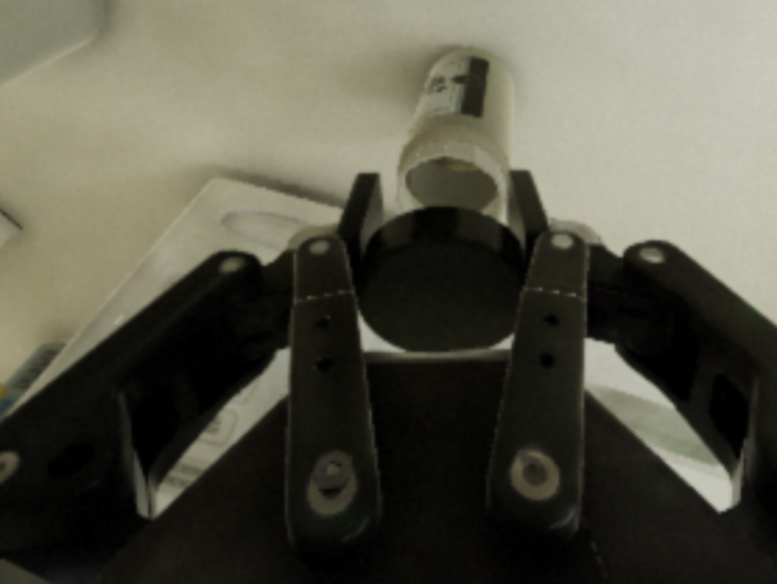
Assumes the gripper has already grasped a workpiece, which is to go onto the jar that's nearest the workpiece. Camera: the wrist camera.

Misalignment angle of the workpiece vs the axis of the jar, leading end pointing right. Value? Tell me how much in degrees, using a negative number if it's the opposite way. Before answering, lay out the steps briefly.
Leading end at (444, 268)
10 mm back along its center line: (443, 298)
If it were straight, that would be at (439, 297)
The difference has a component of 4.8 px right
At about 3.93 px/mm, that's 4.8 / 3.93 = 1.2 mm
Its back end leans asin(1.2 / 10) = 7° that way, so its leading end points left
=> -7
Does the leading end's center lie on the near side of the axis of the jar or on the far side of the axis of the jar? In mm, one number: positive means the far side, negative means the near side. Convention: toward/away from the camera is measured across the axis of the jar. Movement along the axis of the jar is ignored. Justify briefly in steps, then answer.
Leading end at (444, 268), jar at (449, 199)
Gap along the axis ≈ 40.5 mm
Pushed straight on, it lands at (459, 179)
Its miss has a component of 22.1 px to the near side
Scale that way ≈ 2.32 px/mm
Offset = 22.1 / 2.32 = 9.5 mm
=> -9.5
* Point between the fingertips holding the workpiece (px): (444, 194)
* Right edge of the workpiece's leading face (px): (524, 275)
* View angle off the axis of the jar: 39 degrees
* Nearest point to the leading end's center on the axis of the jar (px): (432, 290)
